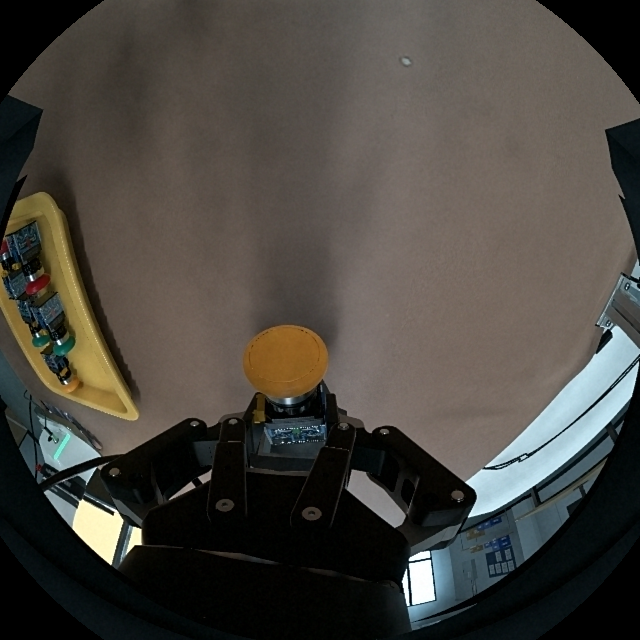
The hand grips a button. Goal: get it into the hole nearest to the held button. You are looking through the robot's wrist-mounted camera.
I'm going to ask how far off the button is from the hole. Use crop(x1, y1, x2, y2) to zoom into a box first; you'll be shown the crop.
crop(180, 290, 370, 480)
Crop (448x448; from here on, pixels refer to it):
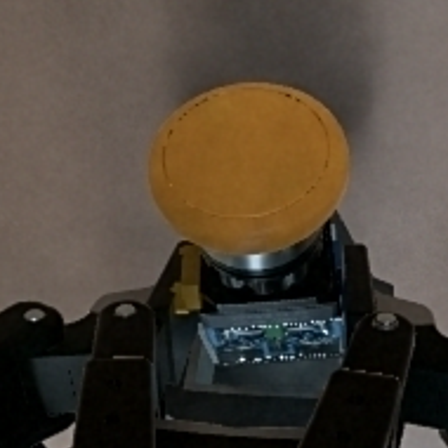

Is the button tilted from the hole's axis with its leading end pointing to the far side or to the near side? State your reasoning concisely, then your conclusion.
Leading end at (277, 318)
50 mm back along its center line: (259, 226)
If it were straight, that would be at (261, 200)
The difference has a component of 23.8 px to the near side
At about 3.3 px/mm, that's 23.8 / 3.3 = 7.2 mm
Its back end leans asin(7.2 / 50) = 8° that way, so its leading end points to the far side
Answer: far side

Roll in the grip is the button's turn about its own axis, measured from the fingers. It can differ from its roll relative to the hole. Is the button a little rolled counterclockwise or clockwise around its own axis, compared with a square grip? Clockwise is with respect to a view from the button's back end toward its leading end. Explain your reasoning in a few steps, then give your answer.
Across its leading end, its midline runs from (214, 322) to (340, 312)
Square in the fingers, that would run from (215, 315) to (341, 318)
So it's rolled about 7° counterclockwise
Answer: counterclockwise

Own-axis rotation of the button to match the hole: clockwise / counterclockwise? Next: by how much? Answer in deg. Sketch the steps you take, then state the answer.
Across its leading end, its midline runs from (214, 322) to (340, 312)
Matched to the hole, that would run from (215, 314) to (341, 319)
So it's rolled about 8° counterclockwise
Answer: 8° clockwise

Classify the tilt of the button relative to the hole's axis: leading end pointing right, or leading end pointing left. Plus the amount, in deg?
1° right

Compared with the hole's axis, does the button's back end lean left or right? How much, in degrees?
1° left

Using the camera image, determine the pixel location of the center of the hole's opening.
(270, 339)

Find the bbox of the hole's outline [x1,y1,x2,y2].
[194, 292, 340, 390]

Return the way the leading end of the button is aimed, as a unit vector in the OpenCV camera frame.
[0.01, 0.72, 0.69]

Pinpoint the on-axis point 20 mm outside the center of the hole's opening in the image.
(264, 303)

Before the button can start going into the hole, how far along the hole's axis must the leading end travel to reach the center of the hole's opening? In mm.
10.8 mm

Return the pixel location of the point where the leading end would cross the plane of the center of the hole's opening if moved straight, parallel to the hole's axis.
(280, 336)
